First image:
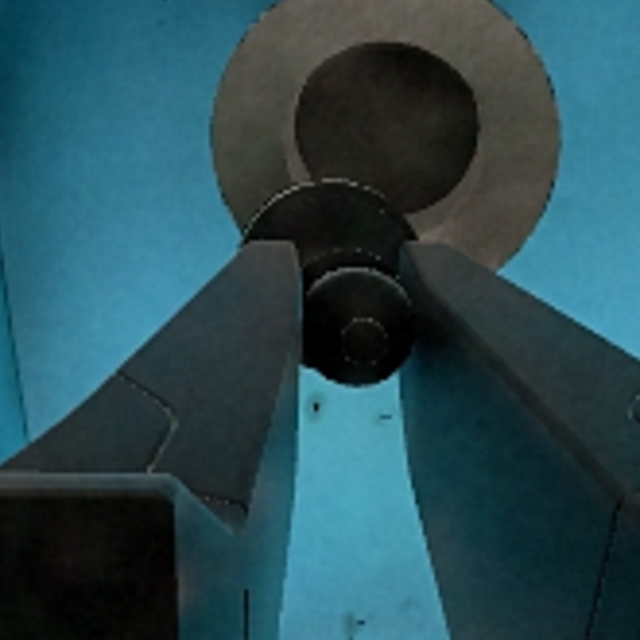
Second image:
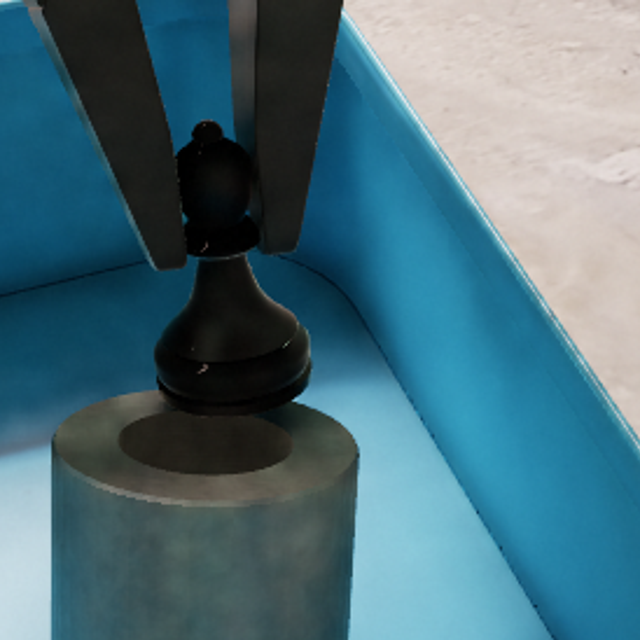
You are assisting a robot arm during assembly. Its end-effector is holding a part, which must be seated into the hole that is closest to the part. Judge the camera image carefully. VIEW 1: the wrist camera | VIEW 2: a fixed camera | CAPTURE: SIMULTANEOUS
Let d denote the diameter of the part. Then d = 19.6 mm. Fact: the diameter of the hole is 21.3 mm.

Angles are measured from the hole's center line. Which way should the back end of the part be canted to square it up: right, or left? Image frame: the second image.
It should be canted right.
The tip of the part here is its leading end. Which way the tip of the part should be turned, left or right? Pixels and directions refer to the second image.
It should be turned to the left.
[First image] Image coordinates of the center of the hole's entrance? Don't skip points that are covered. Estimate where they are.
(385, 142)
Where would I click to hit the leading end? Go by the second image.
(235, 384)
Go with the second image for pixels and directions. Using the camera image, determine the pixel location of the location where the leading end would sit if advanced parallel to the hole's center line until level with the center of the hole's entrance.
(235, 400)
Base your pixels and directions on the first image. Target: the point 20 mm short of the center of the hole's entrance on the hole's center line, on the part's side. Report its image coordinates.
(382, 175)
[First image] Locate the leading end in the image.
(326, 268)
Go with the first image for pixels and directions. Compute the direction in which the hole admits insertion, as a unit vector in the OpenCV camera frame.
[0.12, -0.27, 0.96]
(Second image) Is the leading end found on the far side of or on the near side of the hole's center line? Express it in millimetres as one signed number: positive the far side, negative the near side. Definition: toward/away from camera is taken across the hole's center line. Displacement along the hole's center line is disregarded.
14.1
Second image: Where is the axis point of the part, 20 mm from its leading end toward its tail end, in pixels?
(219, 237)
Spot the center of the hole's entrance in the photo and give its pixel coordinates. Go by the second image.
(205, 441)
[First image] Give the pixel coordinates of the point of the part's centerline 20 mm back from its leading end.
(346, 307)
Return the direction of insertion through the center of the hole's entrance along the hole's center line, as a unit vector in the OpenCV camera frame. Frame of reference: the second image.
[-0.04, 0.91, 0.41]
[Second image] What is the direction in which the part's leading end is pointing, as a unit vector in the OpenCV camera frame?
[0.10, 0.86, 0.50]
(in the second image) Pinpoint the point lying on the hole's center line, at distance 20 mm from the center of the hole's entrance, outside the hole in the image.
(210, 283)
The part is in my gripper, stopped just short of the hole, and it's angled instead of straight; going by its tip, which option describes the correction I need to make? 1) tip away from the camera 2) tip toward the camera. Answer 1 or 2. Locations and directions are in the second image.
2
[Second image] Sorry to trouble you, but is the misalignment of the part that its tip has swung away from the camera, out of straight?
Yes
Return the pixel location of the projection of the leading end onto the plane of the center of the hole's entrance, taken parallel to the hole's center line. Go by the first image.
(328, 263)
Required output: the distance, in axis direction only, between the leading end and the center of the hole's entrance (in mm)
2.3
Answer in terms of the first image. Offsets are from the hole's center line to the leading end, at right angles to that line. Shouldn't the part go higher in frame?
Yes
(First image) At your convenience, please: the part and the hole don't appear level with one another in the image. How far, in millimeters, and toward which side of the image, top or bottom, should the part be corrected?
Toward the top, 13.3 mm
